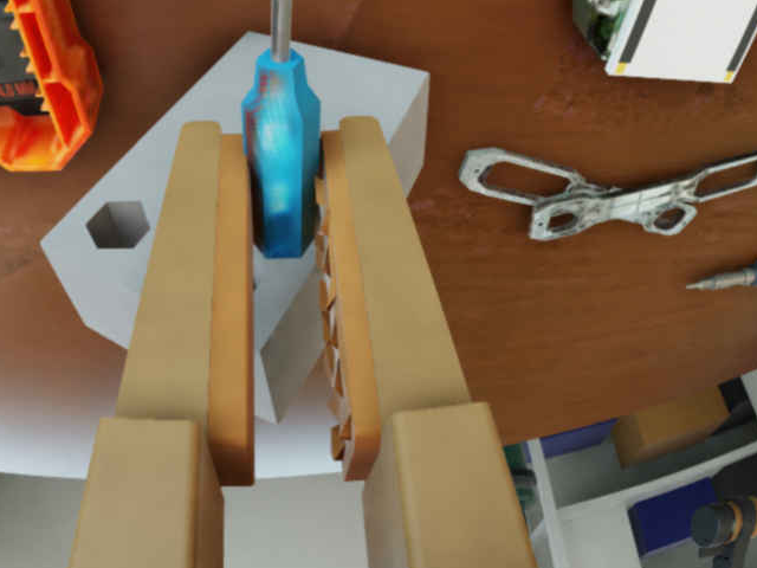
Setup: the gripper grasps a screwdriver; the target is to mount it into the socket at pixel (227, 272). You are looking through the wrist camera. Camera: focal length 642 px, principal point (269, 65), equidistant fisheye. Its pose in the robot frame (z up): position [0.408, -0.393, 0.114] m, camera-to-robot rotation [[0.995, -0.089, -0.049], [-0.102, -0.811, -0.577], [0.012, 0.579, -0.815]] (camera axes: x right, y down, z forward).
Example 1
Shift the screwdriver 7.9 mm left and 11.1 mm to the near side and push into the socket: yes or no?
No. That move goes the wrong way. Tilt the screwdriver's back end 5.0 deg left and 3.1 deg to the near side, pivoting on its leading end. Move the screwdriver 7.9 mm left and 11.1 mm to the far side. Then guide it straight in.

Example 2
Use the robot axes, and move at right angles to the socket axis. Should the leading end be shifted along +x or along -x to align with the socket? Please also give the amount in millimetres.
-x, 9.6 mm

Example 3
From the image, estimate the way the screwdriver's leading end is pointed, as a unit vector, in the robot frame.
[-0.08, -0.99, 0.07]

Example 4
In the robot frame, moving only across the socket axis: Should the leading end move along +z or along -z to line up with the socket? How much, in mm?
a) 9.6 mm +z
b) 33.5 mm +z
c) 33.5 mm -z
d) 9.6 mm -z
d

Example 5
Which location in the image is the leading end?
(282, 241)

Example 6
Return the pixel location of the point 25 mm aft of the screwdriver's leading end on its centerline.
(280, 56)

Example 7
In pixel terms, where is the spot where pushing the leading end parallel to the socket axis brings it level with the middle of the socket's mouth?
(293, 322)

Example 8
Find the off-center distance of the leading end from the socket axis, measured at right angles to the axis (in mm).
13.6 mm
